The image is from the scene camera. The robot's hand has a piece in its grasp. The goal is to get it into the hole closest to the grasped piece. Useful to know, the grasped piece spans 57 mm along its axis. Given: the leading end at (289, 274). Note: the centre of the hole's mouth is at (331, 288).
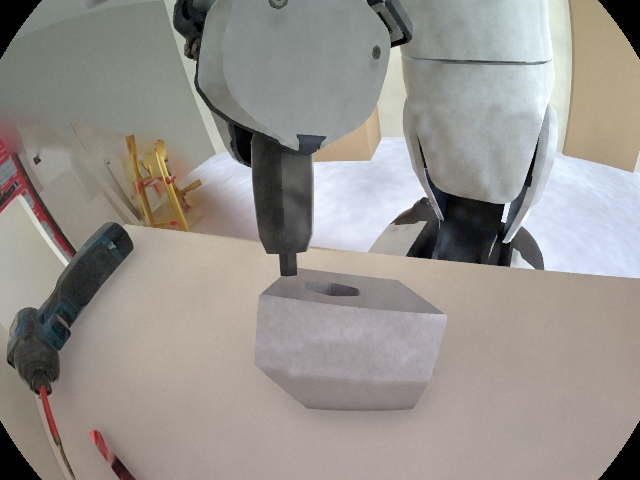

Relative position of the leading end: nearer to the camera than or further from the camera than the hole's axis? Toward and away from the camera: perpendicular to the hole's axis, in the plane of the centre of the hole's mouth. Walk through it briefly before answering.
Leading end at (289, 274), hole at (331, 288)
Gap along the axis ≈ 3.5 mm
Pushed straight in, it lands at (288, 285)
Its miss has a component of 2.7 px nearer to the camera
Scale that way ≈ 0.71 px/mm
Offset = 2.7 / 0.71 = 3.8 mm
Answer: nearer

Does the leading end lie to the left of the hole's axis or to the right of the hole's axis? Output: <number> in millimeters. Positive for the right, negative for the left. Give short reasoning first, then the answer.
Leading end at (289, 274), hole at (331, 288)
Gap along the axis ≈ 3.5 mm
Pushed straight in, it lands at (288, 285)
Its miss has a component of 43.9 px to the left
Scale that way ≈ 3.23 px/mm
Offset = 43.9 / 3.23 = 13.6 mm
Answer: -13.6

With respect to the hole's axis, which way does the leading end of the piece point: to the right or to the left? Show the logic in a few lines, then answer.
Leading end at (289, 274)
30 mm back along its center line: (283, 174)
If it were straight, that would be at (301, 175)
The difference has a component of 17.6 px to the left
At about 3.32 px/mm, that's 17.6 / 3.32 = 5.3 mm
Its tail end leans asin(5.3 / 30) = 10° that way, so its leading end points to the right
Answer: right

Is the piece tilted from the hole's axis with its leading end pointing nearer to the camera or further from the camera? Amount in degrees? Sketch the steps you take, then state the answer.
If it were straight, the piece would be seen about 80° from end-on
It's seen about 78° from end-on
Its tail end leans 80 - 78 = 2° nearer to the camera, so its leading end points further from the camera
Answer: further, 2°

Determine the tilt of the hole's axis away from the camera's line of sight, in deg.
78°
